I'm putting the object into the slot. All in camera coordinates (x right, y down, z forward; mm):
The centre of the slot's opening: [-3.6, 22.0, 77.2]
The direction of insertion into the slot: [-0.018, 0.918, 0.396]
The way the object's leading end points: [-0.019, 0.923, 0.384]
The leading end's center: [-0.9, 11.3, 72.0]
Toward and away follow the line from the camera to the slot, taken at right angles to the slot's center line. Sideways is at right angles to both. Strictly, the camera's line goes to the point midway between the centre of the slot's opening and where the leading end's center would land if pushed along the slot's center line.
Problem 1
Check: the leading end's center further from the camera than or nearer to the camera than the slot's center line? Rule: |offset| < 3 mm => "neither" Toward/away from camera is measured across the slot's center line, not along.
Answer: neither

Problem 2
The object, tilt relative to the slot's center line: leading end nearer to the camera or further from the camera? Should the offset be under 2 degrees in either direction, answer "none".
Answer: none

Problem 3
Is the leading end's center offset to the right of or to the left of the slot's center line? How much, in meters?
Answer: 0.0024 m right
